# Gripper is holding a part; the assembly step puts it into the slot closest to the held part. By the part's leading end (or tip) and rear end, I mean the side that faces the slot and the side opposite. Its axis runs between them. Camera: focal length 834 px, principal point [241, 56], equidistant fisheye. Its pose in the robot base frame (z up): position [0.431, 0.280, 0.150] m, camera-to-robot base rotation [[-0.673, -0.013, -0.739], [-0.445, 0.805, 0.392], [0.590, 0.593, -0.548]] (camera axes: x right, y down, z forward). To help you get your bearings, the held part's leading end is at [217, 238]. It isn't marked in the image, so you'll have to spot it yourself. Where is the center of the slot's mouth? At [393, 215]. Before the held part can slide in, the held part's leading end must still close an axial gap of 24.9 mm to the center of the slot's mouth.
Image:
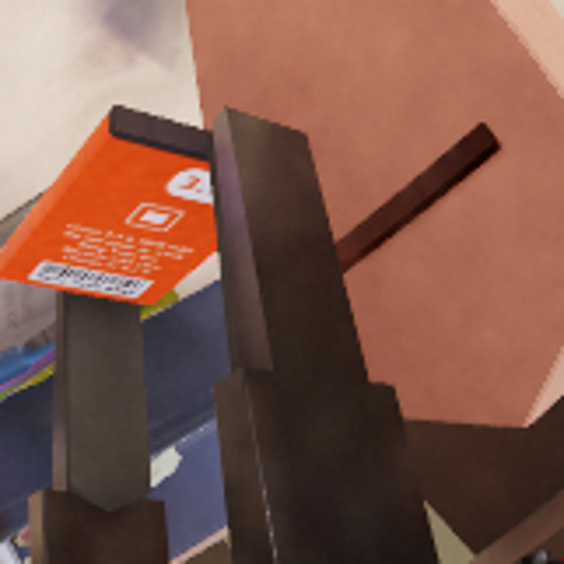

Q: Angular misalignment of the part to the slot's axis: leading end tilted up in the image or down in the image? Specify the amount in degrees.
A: 20.0 deg down
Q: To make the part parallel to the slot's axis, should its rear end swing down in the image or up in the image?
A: Down
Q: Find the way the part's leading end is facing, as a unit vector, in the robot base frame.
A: [-0.92, 0.05, 0.39]
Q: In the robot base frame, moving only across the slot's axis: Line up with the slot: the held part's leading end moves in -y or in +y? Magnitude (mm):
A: 16.2 mm -y
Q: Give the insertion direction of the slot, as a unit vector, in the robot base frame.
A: [-1.00, 0.00, 0.00]
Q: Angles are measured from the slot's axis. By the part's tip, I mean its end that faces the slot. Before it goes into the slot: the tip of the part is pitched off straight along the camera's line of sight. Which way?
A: Toward the lens
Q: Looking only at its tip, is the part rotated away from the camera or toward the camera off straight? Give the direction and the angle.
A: Toward the camera, 11.6°
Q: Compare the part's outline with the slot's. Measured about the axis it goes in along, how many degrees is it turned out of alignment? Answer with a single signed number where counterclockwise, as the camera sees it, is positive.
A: -3.1 degrees
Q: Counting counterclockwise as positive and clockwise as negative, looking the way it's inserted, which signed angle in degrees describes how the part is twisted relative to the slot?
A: -3.1°
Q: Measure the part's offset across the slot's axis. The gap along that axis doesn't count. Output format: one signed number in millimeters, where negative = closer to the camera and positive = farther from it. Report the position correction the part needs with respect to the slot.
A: -22.3
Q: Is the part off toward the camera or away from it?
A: away
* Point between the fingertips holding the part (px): [165, 227]
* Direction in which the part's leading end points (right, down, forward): [0.83, 0.28, 0.49]
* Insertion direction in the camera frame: [0.67, 0.01, 0.74]
